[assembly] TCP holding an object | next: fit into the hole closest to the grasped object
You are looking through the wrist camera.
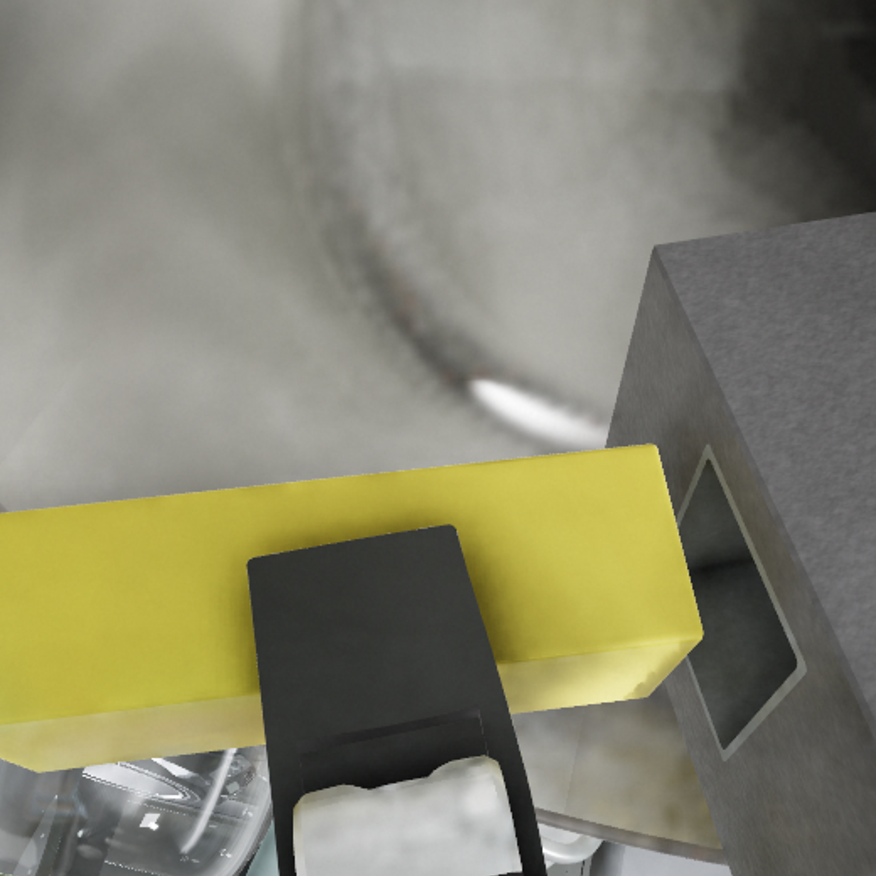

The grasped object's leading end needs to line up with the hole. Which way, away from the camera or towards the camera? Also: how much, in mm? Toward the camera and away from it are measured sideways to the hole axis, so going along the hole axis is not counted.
5.8 mm away

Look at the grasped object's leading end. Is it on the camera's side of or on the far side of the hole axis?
Camera's side

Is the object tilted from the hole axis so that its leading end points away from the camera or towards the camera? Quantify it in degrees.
1° towards

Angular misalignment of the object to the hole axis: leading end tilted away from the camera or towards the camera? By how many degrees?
1° towards

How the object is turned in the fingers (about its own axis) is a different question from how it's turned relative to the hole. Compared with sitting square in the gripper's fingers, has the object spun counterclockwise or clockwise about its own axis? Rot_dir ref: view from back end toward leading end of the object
Clockwise

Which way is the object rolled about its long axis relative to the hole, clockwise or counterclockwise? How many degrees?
7° clockwise

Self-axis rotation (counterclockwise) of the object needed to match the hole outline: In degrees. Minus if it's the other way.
7

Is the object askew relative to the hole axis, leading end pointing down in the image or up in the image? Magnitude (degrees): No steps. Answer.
4° down

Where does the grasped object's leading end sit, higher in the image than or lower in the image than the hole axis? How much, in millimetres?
5.7 mm higher
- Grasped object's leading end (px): (653, 578)
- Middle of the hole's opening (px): (716, 612)
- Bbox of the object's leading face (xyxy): [614, 440, 707, 698]
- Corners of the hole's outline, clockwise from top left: (708, 455), (799, 664), (723, 751), (658, 575)
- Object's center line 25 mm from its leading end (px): (454, 601)
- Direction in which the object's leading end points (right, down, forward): [0.99, -0.11, 0.06]
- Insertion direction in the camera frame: [0.98, -0.18, 0.08]
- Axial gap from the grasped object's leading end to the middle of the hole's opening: 9.3 mm
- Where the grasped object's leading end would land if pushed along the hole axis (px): (724, 565)
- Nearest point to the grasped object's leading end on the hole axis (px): (648, 625)
